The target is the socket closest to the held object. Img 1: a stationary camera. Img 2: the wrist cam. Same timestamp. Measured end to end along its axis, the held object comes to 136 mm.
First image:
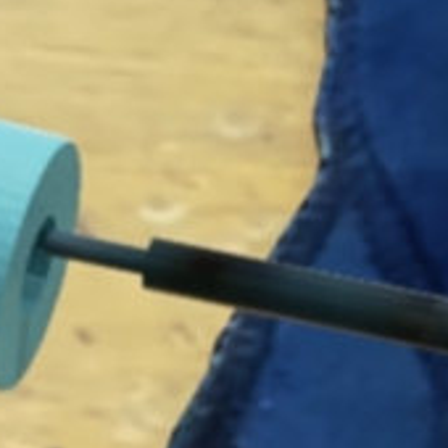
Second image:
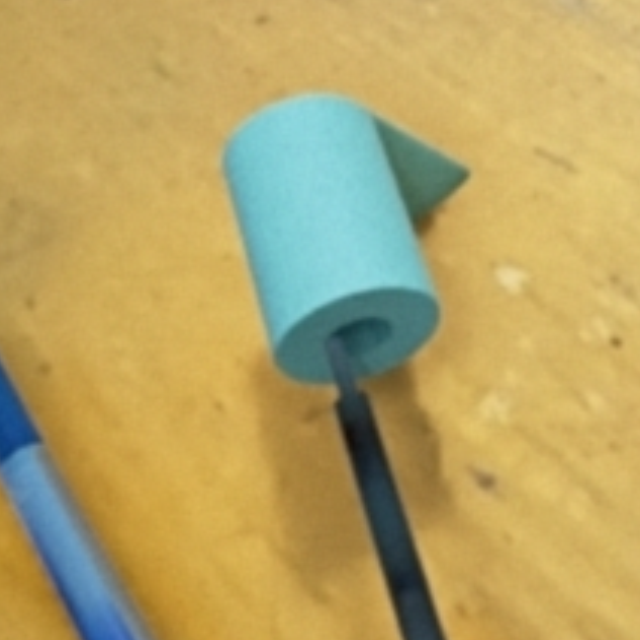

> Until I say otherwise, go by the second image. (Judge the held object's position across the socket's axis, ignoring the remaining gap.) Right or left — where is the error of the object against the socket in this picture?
Left

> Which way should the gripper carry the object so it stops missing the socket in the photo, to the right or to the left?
It should carry it to the right.

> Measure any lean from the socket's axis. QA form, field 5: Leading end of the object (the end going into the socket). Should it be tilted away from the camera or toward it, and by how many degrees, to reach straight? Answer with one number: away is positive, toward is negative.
-3°

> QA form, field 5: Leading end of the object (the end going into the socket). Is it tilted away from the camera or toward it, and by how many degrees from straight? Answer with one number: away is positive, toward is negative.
3°

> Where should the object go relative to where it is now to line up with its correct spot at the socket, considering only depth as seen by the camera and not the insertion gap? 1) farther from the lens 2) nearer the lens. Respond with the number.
1

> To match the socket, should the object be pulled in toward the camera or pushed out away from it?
Pushed out
